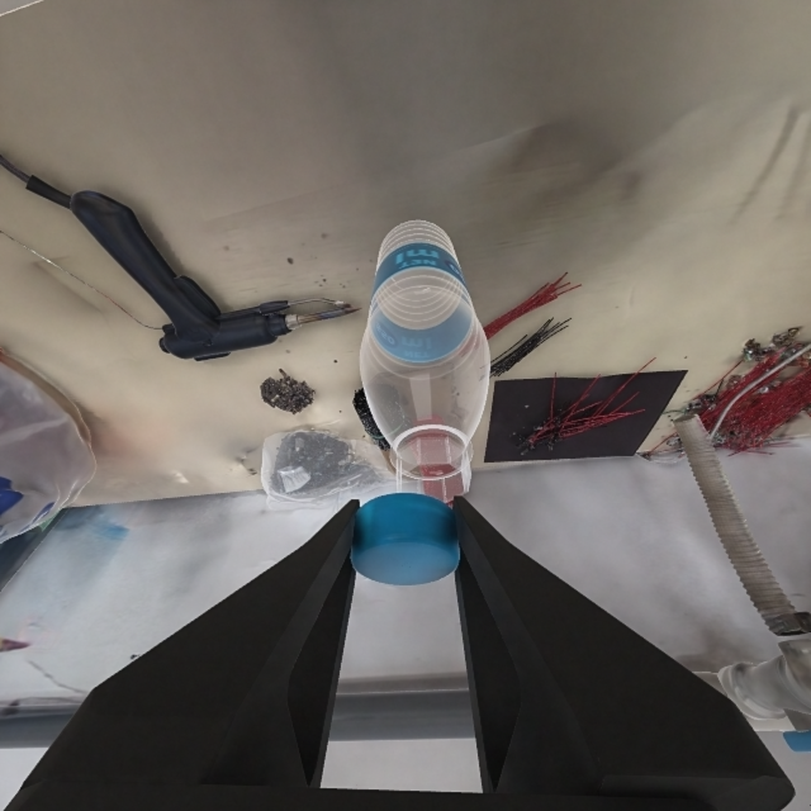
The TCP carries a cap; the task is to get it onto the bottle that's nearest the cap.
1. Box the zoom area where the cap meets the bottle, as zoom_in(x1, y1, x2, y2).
zoom_in(320, 420, 520, 620)
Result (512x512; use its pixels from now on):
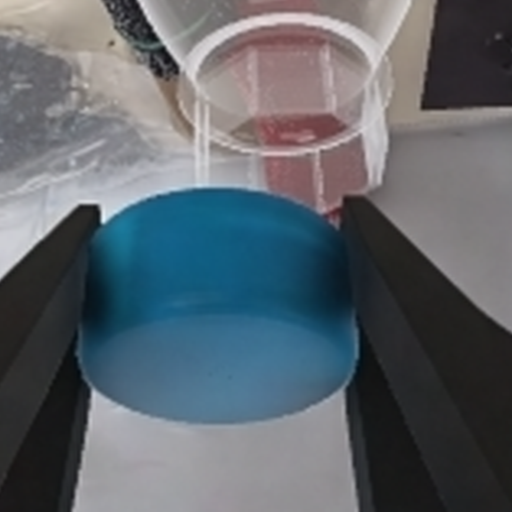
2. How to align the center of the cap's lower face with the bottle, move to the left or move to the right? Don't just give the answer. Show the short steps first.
Leading end at (217, 259), bottle at (289, 165)
Gap along the axis ≈ 12.1 mm
Pushed straight on, it lands at (217, 176)
Its miss has a component of 72.4 px to the left
Scale that way ≈ 7.38 px/mm
Offset = 72.4 / 7.38 = 9.8 mm
So: Right
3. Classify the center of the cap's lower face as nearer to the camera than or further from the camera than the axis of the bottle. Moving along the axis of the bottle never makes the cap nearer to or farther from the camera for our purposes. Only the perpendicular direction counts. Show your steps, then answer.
Leading end at (217, 259), bottle at (289, 165)
Gap along the axis ≈ 12.1 mm
Pushed straight on, it lands at (217, 176)
Its miss has a component of 9.0 px further from the camera
Scale that way ≈ 4.15 px/mm
Offset = 9.0 / 4.15 = 2.2 mm
So: Further
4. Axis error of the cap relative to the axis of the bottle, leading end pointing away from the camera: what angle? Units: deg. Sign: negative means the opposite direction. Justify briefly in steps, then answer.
Leading end at (217, 259)
10 mm back along its center line: (217, 337)
If it were straight, that would be at (218, 338)
The difference has a component of 1.0 px nearer to the camera
At about 3.68 px/mm, that's 1.0 / 3.68 = 0.3 mm
Its tail end leans asin(0.3 / 10) = 2° that way, so its leading end points further from the camera
So: 2
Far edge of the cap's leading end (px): (223, 320)
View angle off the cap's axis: 61°
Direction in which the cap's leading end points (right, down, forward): [0.00, -0.66, 0.75]
